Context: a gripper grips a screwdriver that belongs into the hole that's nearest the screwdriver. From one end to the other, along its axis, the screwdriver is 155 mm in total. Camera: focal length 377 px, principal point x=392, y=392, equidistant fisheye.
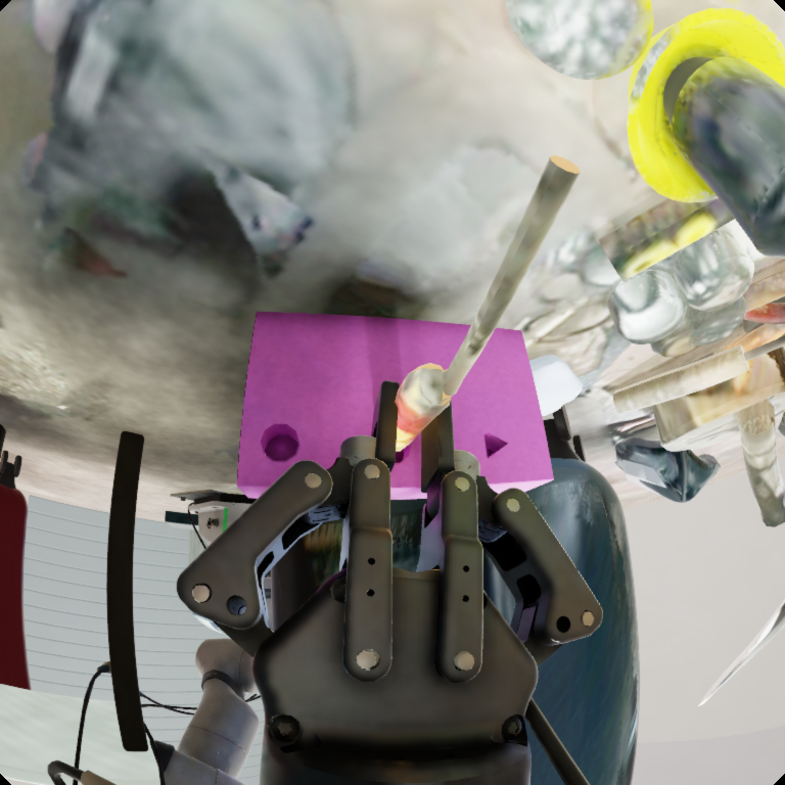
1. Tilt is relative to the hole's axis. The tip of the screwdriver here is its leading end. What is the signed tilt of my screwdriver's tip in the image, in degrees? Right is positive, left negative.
1.8°
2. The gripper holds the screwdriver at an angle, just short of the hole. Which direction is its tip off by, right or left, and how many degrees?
Right, 1.8 degrees
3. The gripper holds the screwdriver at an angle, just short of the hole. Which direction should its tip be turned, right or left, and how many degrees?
Left, 1.8 degrees
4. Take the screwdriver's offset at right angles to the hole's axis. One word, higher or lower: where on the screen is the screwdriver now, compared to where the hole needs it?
higher
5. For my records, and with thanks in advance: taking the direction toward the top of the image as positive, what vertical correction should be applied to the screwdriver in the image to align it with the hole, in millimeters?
-5 mm
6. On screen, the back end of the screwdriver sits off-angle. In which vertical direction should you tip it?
Up
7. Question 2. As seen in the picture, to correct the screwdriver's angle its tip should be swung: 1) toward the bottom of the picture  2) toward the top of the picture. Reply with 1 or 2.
1
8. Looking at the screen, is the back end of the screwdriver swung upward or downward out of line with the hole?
downward
